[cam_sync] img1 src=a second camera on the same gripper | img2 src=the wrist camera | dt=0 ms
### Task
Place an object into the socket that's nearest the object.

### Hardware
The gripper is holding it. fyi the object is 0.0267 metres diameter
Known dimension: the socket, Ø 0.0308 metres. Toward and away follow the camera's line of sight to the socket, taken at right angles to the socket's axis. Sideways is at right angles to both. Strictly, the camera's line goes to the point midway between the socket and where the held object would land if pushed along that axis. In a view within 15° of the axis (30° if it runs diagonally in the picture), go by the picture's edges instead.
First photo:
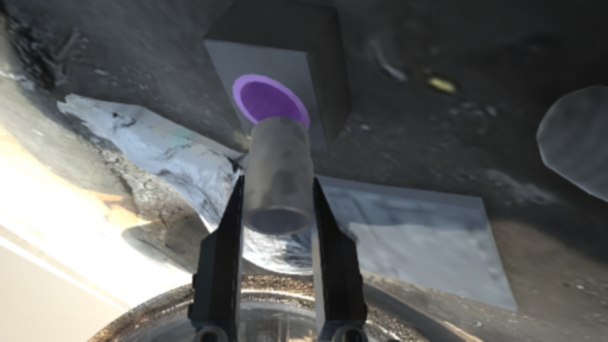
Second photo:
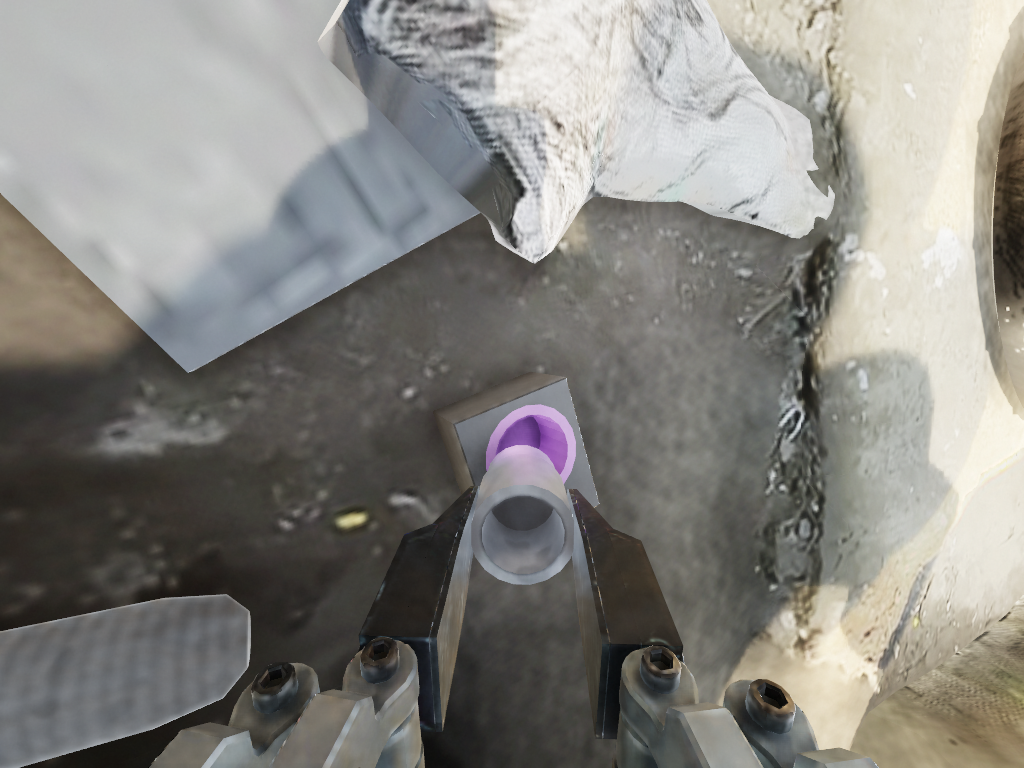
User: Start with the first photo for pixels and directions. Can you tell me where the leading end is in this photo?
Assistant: [280, 134]
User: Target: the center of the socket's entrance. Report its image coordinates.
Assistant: [270, 108]
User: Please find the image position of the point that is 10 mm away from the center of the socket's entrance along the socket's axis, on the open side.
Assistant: [260, 124]
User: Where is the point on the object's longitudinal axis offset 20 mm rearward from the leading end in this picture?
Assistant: [279, 175]
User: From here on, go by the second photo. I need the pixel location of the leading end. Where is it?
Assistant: [521, 478]
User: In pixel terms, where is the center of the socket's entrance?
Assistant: [533, 454]
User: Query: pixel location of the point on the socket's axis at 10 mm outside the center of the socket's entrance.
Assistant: [545, 461]
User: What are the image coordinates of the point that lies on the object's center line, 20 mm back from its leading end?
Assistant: [522, 502]
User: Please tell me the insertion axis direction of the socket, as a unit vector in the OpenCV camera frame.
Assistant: [-0.42, -0.10, 0.90]
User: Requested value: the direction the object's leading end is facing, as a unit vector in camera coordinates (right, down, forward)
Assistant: [0.01, -0.14, 0.99]
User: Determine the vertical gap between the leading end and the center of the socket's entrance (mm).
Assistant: 13.0 mm
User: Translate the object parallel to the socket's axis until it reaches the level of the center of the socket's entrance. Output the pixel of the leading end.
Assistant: [506, 468]
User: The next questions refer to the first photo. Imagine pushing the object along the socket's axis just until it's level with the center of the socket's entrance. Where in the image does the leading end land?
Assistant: [293, 112]
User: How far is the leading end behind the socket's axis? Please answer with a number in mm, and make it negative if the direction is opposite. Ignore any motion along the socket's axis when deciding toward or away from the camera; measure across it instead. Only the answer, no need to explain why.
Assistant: -7.0
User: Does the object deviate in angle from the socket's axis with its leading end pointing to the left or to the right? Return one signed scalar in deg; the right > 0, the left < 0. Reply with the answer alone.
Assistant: -23
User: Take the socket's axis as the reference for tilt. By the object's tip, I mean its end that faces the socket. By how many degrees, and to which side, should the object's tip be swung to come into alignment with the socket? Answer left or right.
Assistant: 23 degrees, right
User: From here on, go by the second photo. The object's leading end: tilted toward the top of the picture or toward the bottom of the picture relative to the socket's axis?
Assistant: up
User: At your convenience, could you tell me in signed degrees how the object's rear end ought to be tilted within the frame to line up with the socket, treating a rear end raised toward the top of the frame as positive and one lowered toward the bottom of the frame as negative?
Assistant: +16°
